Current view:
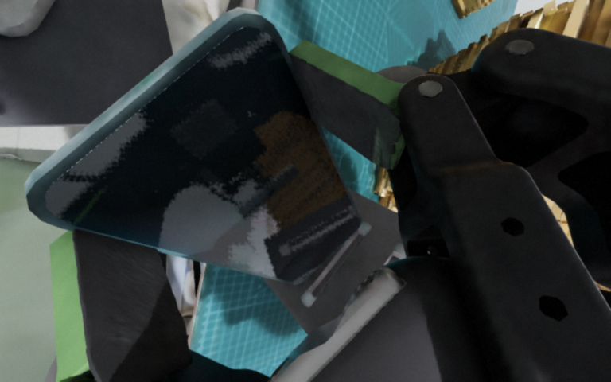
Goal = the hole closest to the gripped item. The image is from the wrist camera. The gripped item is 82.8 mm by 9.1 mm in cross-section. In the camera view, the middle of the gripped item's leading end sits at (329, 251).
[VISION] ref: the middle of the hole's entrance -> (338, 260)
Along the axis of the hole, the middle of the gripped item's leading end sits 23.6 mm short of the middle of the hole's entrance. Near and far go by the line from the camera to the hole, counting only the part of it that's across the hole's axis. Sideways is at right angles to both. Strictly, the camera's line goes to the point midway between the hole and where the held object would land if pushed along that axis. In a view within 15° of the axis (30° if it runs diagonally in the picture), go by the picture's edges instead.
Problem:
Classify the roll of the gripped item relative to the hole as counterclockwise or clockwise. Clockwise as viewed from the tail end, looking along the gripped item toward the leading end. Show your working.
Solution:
Across its leading end, its midline runs from (301, 278) to (356, 225)
Matched to the hole, that would run from (305, 283) to (351, 221)
So it's rolled about 11° clockwise
Answer: Clockwise
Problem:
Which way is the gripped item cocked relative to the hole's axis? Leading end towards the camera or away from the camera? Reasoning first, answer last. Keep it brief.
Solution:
Leading end at (329, 251)
50 mm back along its center line: (308, 234)
If it were straight, that would be at (316, 226)
The difference has a component of 3.9 px towards the camera
At about 1.21 px/mm, that's 3.9 / 1.21 = 3.2 mm
Its tail end leans asin(3.2 / 50) = 4° that way, so its leading end points away from the camera
Answer: Away
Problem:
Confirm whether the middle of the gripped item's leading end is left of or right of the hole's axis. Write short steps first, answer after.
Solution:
Leading end at (329, 251), hole at (338, 260)
Gap along the axis ≈ 23.6 mm
Pushed straight in, it lands at (333, 259)
Its miss has a component of 3.9 px left
Scale that way ≈ 0.99 px/mm
Offset = 3.9 / 0.99 = 3.9 mm
Answer: Left
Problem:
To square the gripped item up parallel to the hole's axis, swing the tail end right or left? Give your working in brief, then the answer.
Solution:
Leading end at (329, 251)
50 mm back along its center line: (308, 234)
If it were straight, that would be at (316, 226)
The difference has a component of 10.0 px left
At about 1.37 px/mm, that's 10.0 / 1.37 = 7.3 mm
Its tail end leans asin(7.3 / 50) = 8° that way, so its leading end points right
Answer: Right
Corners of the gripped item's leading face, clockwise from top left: (298, 274), (353, 222), (359, 228), (304, 282)
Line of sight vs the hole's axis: 20°
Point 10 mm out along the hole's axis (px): (336, 257)
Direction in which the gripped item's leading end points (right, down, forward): [0.39, 0.49, 0.78]
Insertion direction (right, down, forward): [0.29, 0.60, 0.75]
